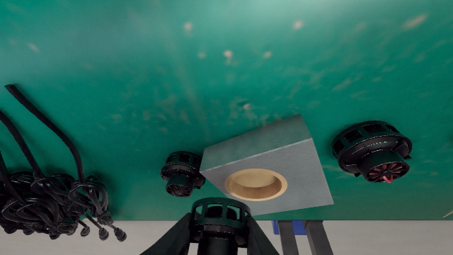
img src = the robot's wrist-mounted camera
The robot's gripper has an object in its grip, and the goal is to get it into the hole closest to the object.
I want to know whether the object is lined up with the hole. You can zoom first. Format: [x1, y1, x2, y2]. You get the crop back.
[120, 35, 340, 255]
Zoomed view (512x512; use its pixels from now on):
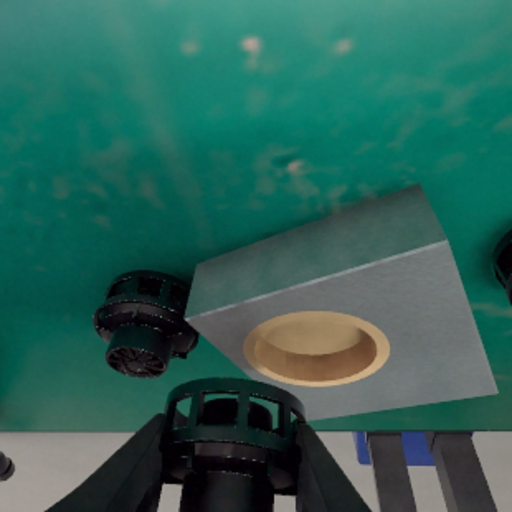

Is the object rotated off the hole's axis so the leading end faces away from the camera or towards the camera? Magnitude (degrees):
1 deg towards

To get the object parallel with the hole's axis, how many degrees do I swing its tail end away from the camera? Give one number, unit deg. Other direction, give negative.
-1

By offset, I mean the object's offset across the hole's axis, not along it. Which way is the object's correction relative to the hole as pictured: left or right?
Right

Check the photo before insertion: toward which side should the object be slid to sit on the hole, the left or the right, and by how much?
The right, 23.4 mm

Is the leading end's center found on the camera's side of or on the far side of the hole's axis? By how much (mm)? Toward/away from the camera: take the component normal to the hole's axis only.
5.7 mm to the camera's side

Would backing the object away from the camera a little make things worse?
No

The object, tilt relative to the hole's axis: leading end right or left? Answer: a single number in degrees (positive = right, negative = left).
0
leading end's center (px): (235, 408)
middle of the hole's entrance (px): (314, 353)
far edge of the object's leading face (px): (240, 433)
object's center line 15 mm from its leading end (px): (229, 472)
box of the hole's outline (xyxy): [254, 318, 377, 381]
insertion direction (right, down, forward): [0.07, -0.65, 0.76]
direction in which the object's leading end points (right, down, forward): [0.07, -0.66, 0.75]

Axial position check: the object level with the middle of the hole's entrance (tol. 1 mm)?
no
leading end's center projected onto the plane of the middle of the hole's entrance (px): (241, 341)
